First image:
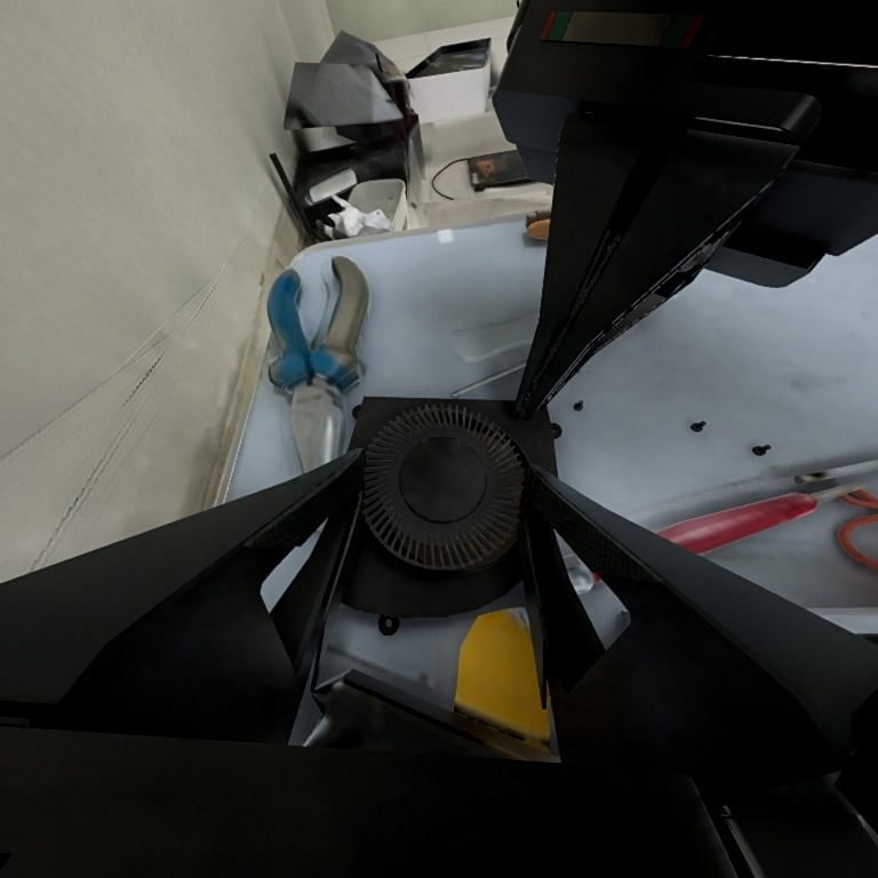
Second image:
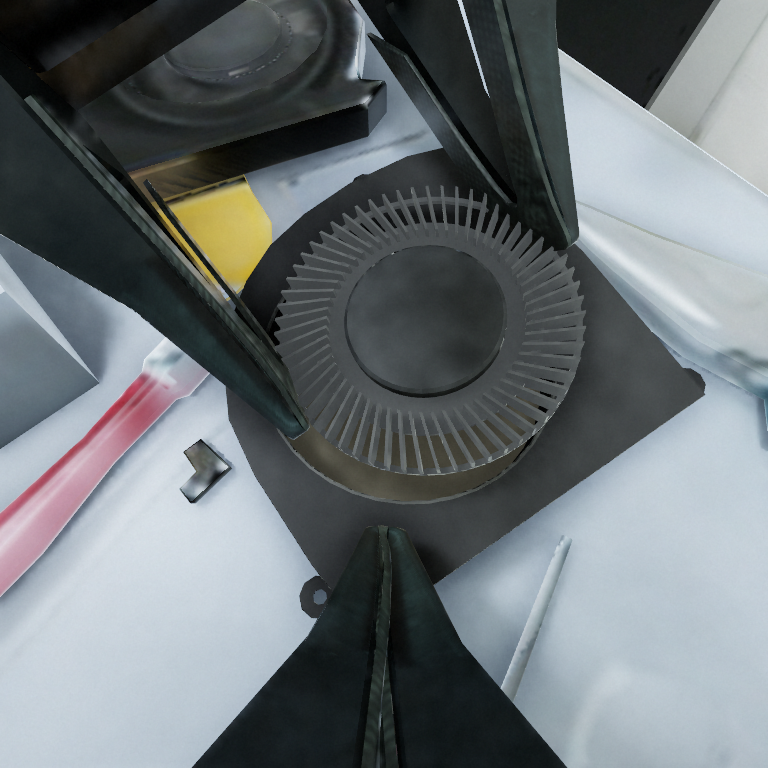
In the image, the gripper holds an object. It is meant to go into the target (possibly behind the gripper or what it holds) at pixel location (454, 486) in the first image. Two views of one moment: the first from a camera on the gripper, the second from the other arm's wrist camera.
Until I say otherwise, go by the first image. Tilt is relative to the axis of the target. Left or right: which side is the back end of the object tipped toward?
Right
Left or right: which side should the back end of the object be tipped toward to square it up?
Left
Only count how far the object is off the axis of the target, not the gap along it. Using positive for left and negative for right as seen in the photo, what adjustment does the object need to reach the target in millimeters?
-4.1 mm
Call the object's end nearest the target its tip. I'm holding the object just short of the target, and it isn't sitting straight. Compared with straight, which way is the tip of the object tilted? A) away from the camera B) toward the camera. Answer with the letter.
A
